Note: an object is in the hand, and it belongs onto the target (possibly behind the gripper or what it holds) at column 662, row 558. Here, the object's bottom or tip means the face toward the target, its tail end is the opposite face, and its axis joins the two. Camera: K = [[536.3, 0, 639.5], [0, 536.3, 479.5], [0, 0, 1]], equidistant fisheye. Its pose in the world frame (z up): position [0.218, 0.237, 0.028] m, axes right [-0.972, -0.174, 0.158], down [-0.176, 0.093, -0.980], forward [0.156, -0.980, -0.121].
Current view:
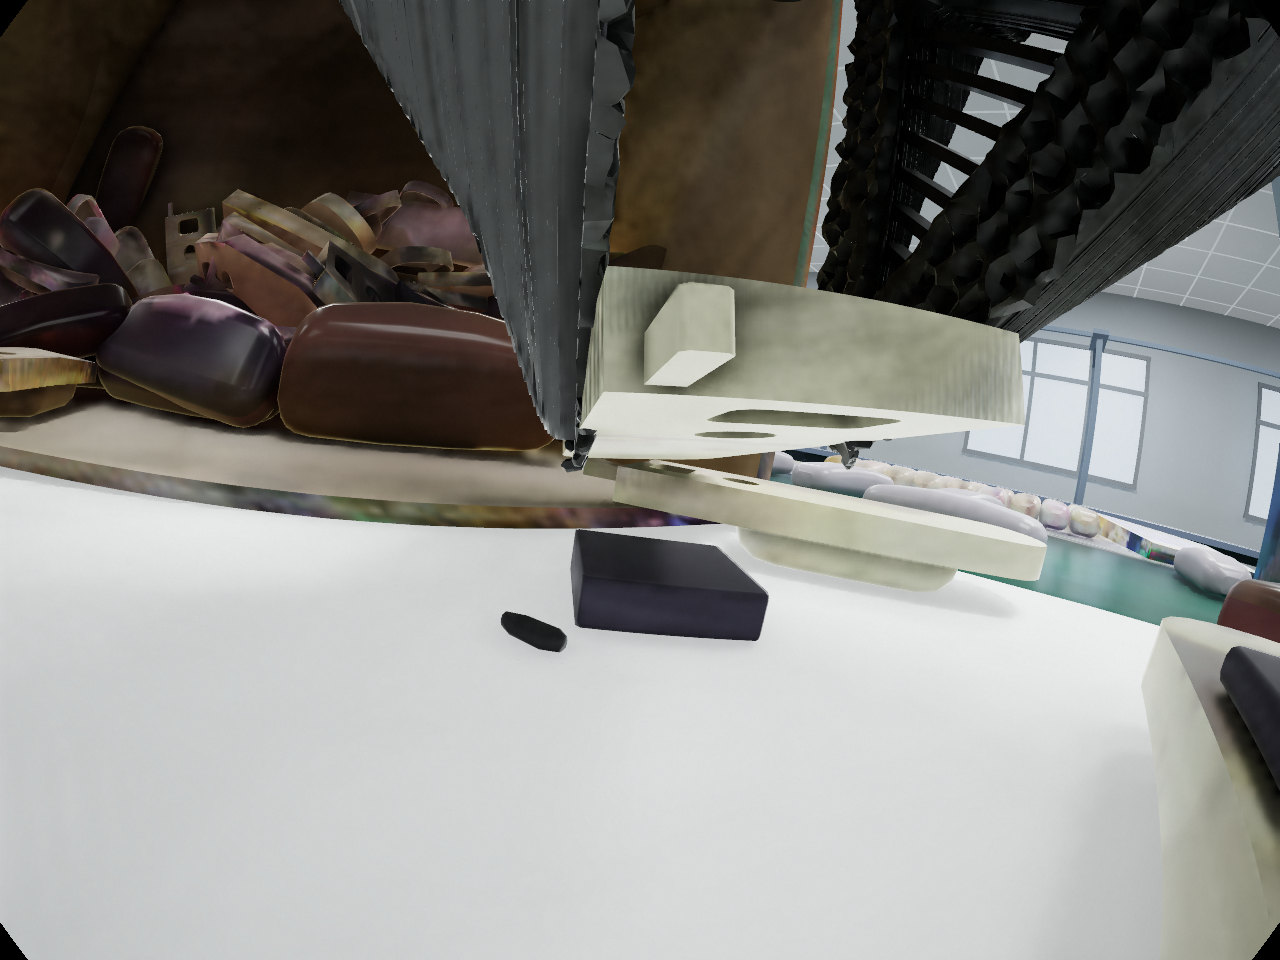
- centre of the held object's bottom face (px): (686, 446)
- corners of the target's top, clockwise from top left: (573, 526), (717, 543), (775, 596), (579, 577)
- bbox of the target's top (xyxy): [573, 526, 775, 596]
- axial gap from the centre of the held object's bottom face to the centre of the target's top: 17 mm
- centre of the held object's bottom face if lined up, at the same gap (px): (681, 445)
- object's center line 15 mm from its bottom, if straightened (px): (702, 343)
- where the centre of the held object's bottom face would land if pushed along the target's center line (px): (666, 559)
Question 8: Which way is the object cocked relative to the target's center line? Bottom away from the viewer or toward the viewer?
toward
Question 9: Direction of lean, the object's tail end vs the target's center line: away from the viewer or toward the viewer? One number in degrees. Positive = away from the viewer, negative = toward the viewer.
6
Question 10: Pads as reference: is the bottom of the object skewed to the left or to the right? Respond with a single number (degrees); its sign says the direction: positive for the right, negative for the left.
0
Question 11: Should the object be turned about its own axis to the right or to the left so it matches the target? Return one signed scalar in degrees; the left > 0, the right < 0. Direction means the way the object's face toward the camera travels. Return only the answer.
1
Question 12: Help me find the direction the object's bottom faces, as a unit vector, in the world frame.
[-0.16, 0.09, -0.98]
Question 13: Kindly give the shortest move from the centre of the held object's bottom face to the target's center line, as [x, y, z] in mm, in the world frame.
[0.7, 0.0, 0.0]
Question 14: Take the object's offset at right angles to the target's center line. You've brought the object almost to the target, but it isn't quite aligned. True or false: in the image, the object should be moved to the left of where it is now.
True
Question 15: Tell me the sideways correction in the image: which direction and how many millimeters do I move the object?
Left, 1 mm
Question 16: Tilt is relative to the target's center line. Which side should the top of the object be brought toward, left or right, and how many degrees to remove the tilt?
Right, 9°
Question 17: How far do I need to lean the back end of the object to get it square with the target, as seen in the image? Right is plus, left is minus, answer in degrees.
9°
